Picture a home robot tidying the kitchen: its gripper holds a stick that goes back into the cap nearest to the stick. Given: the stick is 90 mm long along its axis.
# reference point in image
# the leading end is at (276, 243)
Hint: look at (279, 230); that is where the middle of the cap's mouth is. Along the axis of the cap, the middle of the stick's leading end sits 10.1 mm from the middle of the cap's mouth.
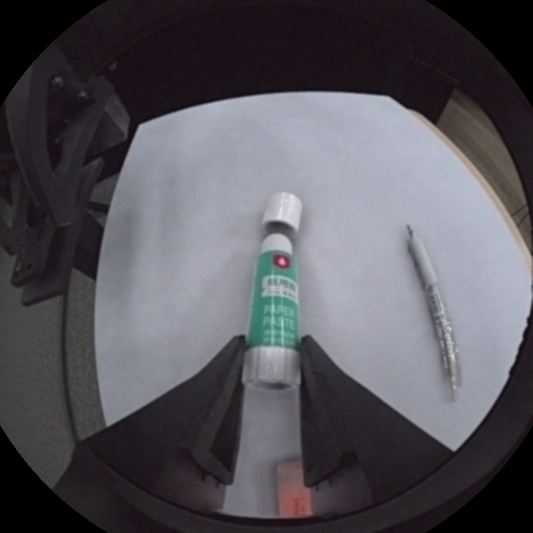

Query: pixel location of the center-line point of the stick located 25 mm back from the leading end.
(275, 272)
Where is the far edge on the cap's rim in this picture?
(277, 238)
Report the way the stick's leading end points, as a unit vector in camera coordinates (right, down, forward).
[0.06, -0.73, 0.68]
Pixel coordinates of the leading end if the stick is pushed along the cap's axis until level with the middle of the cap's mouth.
(279, 231)
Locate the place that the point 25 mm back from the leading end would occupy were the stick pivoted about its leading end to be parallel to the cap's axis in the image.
(269, 278)
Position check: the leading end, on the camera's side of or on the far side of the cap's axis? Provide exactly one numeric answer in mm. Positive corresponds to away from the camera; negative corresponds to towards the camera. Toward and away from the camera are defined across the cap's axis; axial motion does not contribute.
1.0
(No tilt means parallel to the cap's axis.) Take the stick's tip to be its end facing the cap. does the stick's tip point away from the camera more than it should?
yes
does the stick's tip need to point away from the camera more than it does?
no
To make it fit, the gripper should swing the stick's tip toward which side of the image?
Right
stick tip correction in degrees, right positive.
7.1
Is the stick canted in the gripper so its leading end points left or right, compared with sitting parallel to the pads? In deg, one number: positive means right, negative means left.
1.4
